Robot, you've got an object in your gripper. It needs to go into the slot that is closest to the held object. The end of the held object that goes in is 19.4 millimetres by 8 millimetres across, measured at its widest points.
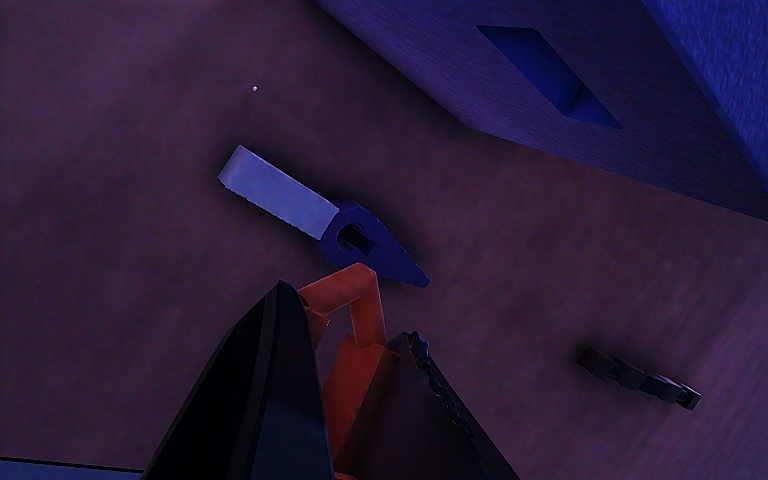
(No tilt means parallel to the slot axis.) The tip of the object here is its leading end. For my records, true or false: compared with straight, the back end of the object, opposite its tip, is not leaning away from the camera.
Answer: True

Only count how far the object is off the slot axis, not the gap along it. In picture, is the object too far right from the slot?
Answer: No

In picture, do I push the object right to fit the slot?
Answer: Yes

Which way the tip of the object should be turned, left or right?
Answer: It should be turned to the right.
